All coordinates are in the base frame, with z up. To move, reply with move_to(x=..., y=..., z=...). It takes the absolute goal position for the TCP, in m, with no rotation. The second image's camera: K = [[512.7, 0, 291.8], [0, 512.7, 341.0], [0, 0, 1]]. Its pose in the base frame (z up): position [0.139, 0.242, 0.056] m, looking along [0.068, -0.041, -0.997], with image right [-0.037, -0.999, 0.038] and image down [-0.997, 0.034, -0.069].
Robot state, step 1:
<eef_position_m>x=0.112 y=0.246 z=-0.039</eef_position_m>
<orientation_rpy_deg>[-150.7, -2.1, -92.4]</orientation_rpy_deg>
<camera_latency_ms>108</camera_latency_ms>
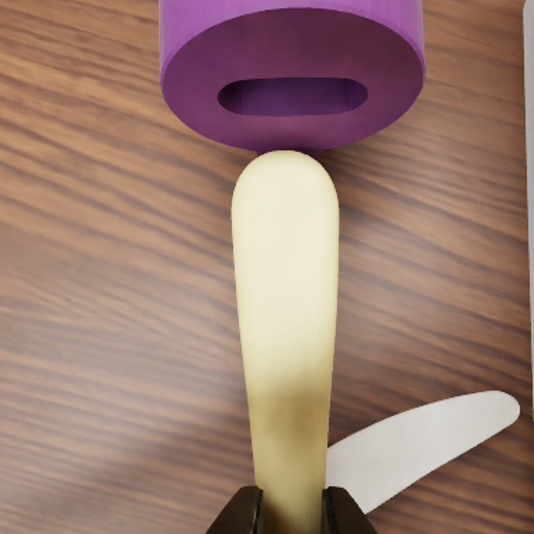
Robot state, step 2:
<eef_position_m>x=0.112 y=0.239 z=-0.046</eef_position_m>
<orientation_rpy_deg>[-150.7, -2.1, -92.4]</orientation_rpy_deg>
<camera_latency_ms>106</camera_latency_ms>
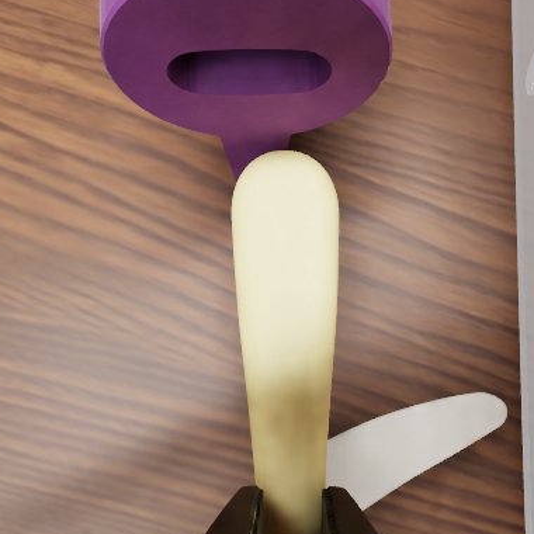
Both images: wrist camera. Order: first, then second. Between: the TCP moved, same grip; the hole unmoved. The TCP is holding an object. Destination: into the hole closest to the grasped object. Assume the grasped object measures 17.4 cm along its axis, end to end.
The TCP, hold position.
move_to(x=0.112, y=0.239, z=-0.046)
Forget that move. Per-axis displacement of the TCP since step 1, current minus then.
x=0.000 y=-0.007 z=-0.007
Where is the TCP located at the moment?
x=0.112 y=0.239 z=-0.046
